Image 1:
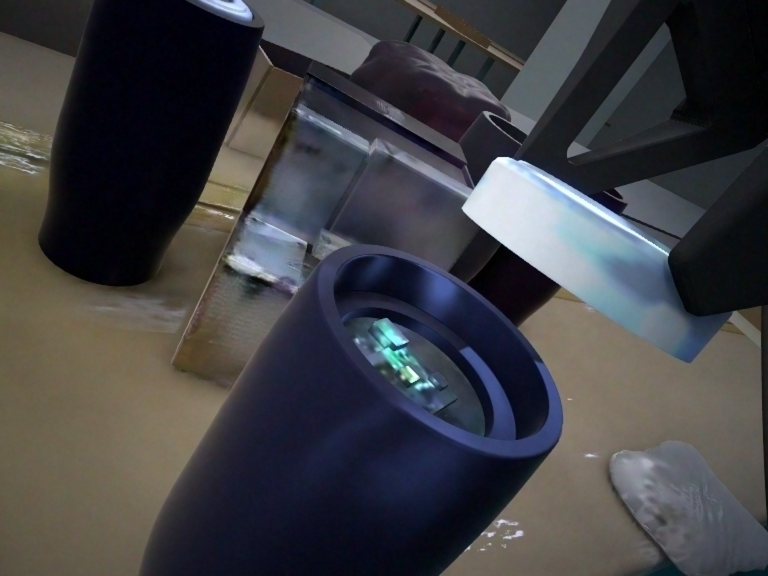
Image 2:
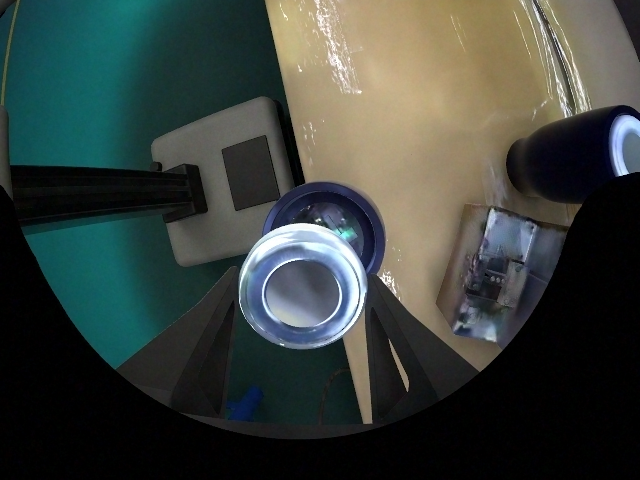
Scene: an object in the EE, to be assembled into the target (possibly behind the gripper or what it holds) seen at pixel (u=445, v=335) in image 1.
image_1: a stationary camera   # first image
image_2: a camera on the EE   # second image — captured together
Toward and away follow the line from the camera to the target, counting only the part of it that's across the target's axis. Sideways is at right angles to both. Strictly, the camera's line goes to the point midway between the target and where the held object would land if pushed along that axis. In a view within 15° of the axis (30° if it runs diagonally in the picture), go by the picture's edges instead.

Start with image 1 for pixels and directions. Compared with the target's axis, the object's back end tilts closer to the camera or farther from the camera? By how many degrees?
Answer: farther, 12.1°
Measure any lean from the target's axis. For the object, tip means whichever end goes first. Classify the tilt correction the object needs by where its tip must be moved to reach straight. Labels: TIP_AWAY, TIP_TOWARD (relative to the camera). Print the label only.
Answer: TIP_AWAY
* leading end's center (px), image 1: [570, 279]
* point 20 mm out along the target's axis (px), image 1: [492, 275]
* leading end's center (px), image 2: [302, 283]
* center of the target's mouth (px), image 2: [321, 245]
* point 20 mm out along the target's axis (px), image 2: [316, 251]
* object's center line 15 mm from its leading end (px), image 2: [302, 296]
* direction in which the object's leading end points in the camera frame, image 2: [-0.06, -0.25, 0.97]
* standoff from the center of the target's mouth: 29 mm
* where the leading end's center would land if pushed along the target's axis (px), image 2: [311, 269]
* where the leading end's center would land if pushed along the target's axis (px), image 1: [496, 363]
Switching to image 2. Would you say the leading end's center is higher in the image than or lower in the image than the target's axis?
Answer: lower
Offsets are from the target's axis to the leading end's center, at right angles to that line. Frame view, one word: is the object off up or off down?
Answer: down
